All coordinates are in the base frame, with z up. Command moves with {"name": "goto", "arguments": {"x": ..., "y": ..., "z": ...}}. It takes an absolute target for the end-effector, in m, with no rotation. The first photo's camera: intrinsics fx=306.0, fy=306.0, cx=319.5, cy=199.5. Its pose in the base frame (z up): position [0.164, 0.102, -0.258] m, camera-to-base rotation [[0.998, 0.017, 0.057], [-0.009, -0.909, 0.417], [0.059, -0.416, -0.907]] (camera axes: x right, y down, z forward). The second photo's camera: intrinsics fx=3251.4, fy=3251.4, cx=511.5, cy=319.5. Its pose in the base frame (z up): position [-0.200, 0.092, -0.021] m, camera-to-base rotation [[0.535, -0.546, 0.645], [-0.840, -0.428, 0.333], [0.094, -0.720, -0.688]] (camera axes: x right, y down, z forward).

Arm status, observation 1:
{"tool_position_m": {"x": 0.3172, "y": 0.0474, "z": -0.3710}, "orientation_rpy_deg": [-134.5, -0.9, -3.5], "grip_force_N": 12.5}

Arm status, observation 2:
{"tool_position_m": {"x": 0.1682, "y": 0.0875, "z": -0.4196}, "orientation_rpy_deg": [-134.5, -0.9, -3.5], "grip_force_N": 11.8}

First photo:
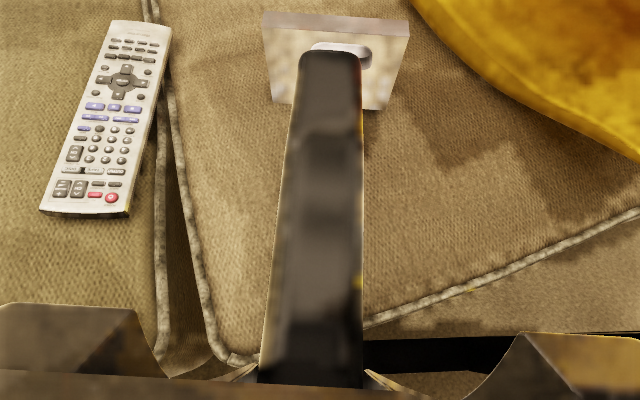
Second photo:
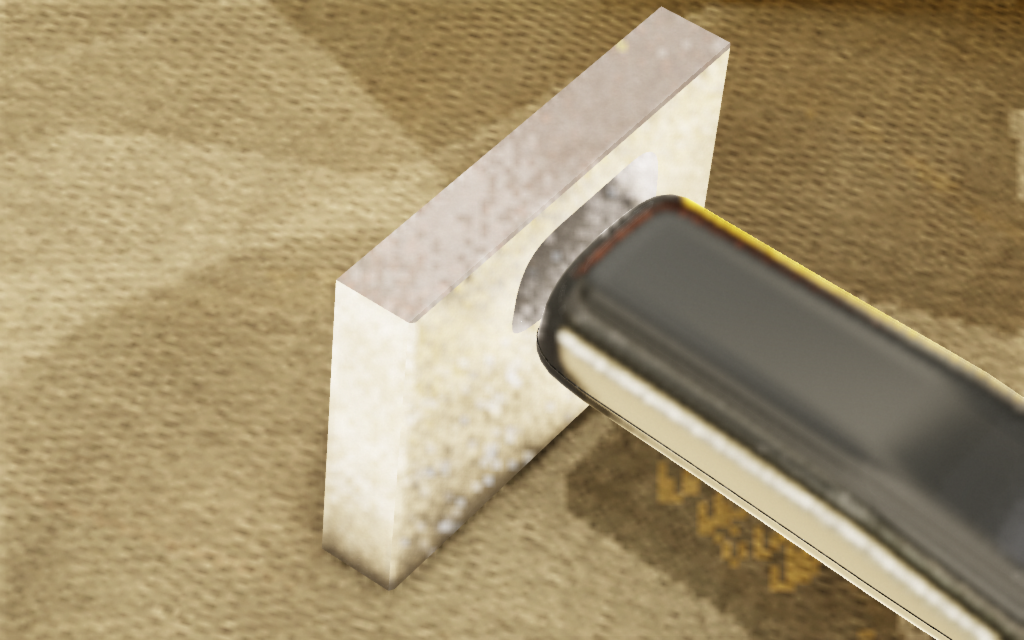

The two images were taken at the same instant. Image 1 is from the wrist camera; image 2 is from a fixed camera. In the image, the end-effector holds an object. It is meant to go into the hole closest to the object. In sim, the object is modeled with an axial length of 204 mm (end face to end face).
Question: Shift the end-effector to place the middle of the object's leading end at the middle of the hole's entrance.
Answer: {"name": "goto", "arguments": {"x": 0.1758, "y": 0.0924, "z": -0.4223}}
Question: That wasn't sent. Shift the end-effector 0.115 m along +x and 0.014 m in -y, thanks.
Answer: {"name": "goto", "arguments": {"x": 0.2832, "y": 0.0735, "z": -0.4196}}
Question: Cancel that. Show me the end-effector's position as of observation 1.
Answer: {"x": 0.3172, "y": 0.0474, "z": -0.3710}
